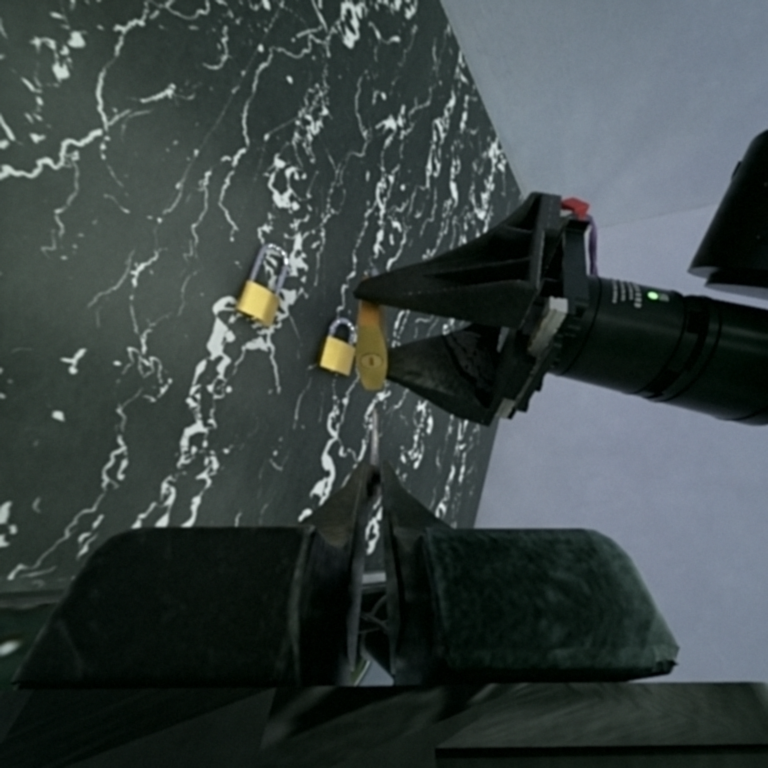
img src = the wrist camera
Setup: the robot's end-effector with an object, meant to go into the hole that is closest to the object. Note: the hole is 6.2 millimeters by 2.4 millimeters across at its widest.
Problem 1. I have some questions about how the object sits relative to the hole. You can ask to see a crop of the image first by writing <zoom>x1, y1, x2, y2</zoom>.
<zoom>290, 320, 480, 510</zoom>
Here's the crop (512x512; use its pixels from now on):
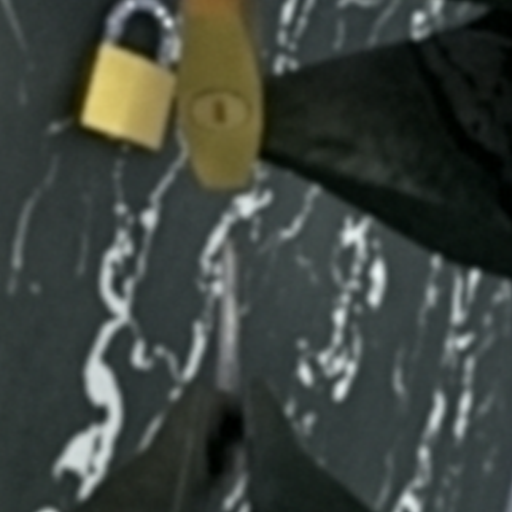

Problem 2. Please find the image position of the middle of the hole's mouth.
x=219, y=112

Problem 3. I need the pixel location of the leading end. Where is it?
x=230, y=239

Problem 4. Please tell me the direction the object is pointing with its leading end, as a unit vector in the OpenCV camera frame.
[0.01, -0.96, 0.28]

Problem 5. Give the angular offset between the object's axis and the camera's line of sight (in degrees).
78°

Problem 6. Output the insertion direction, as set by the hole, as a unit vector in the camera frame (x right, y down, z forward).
[0.01, -0.79, 0.62]

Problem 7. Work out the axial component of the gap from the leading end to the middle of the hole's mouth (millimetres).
26.4 mm

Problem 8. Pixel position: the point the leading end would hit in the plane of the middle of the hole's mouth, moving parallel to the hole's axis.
x=233, y=124

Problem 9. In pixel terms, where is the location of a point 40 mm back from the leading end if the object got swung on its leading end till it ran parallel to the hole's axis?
x=223, y=472

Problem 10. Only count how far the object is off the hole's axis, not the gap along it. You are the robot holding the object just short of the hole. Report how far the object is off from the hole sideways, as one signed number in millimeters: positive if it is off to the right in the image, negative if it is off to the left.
+2.7 mm

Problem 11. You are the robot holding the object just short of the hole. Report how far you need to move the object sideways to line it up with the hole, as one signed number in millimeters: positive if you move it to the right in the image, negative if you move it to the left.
-2.7 mm

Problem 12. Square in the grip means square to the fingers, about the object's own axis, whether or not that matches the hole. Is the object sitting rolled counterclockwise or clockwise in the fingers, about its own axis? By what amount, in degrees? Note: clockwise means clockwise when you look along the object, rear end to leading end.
Can't tell exactly from this view: probably between 6° counterclockwise and 40° counterclockwise. A closer look or another angle would help.

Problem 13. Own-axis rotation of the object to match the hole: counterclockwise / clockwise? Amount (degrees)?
Unclear from this view: probably between 25° clockwise and 9° counterclockwise. A closer look or another angle would help.

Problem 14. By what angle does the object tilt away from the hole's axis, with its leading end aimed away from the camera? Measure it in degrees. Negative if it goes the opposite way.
-22

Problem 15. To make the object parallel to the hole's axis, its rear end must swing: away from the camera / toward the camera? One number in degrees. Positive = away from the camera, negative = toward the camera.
-22

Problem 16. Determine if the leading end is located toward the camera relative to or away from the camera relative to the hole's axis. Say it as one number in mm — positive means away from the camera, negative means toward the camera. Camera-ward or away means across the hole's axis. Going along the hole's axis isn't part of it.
3.4

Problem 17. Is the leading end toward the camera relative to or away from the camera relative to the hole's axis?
Away

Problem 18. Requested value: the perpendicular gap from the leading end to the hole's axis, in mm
4.4 mm
